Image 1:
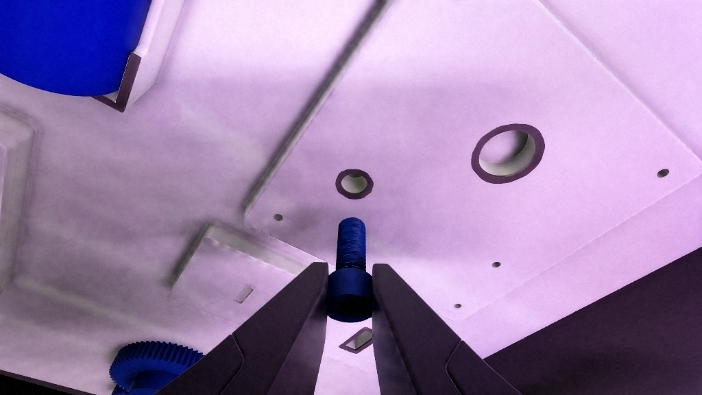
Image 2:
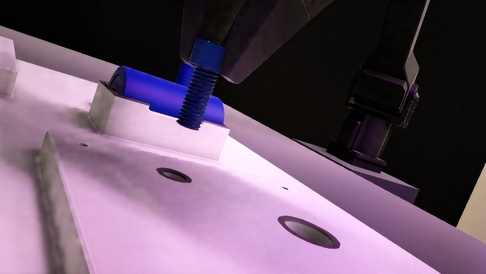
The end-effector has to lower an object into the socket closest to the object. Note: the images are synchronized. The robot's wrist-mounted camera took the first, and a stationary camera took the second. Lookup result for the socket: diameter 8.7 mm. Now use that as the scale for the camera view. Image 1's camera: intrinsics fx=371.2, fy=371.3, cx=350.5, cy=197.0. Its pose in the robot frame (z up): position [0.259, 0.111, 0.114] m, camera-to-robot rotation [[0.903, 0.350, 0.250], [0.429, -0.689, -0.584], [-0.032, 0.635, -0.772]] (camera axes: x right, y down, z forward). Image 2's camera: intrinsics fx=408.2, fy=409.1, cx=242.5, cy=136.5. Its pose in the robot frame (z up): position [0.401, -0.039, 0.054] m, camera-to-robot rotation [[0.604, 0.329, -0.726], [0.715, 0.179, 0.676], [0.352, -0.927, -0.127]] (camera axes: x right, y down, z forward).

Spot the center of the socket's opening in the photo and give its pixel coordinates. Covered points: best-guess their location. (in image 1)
(354, 184)
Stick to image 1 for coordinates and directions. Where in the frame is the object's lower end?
(352, 227)
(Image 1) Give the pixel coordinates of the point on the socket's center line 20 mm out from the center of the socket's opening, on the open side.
(352, 225)
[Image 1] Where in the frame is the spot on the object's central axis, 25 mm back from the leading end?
(349, 298)
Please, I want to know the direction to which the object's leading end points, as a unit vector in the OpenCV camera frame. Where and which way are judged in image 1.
[0.02, -0.66, 0.75]
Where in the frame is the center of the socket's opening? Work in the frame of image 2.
(174, 175)
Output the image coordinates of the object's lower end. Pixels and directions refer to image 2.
(187, 126)
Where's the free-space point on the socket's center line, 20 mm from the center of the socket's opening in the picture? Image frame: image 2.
(194, 120)
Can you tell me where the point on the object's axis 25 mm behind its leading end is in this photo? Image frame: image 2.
(212, 54)
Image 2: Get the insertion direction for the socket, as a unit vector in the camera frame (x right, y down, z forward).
[-0.35, 0.93, 0.13]
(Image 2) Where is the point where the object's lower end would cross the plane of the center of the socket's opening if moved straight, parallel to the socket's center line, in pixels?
(169, 175)
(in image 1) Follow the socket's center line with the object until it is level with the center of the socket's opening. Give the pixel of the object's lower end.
(353, 190)
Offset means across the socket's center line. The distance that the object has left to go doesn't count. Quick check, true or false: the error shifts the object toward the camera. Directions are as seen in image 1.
False
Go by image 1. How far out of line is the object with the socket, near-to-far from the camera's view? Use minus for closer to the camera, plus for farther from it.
+2.6 mm
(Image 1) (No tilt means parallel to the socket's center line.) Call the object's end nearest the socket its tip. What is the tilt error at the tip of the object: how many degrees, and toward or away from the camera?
1.7° toward the camera
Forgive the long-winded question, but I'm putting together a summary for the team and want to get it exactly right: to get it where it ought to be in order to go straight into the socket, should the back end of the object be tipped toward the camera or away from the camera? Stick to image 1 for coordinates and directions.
Toward
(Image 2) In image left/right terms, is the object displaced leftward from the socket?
Yes
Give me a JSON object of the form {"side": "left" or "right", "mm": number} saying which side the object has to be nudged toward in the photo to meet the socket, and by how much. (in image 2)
{"side": "right", "mm": 1.4}
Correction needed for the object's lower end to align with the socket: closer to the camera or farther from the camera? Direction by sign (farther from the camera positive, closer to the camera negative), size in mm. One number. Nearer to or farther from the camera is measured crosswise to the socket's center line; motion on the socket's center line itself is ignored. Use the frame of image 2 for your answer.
2.1
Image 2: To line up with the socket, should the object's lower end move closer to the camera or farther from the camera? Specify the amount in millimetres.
farther, 2.1 mm
